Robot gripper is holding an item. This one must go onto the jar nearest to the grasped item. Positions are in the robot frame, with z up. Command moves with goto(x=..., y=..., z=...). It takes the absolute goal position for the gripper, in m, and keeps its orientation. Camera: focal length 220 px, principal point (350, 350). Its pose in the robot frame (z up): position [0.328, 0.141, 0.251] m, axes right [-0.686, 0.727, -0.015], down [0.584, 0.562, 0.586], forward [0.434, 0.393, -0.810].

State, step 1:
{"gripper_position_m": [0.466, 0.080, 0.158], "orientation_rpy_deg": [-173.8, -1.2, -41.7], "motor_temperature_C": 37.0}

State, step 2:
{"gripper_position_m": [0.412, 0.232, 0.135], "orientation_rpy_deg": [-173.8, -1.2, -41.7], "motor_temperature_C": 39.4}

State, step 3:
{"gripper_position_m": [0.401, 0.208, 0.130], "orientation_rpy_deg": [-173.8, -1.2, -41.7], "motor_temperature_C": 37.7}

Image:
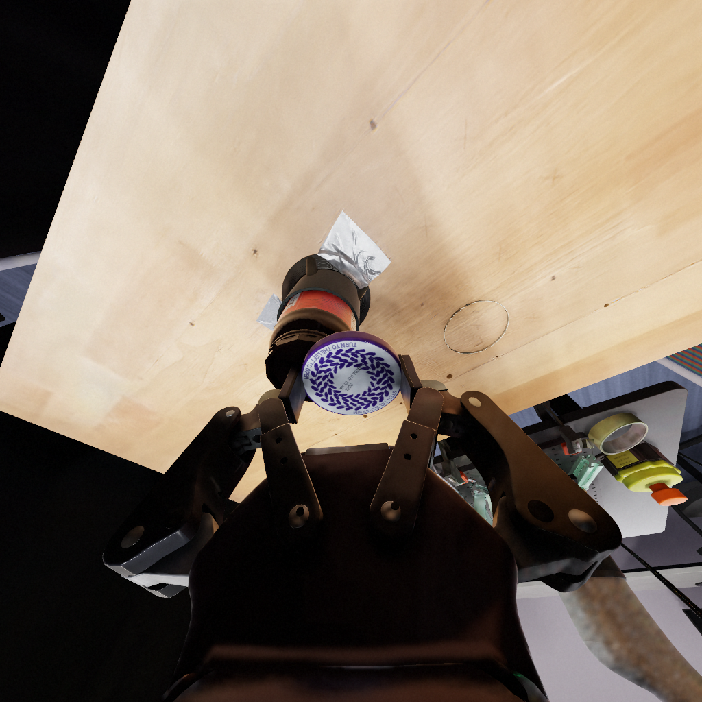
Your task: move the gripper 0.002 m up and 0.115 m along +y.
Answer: goto(x=0.401, y=0.323, z=0.132)

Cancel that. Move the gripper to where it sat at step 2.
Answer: goto(x=0.412, y=0.232, z=0.135)
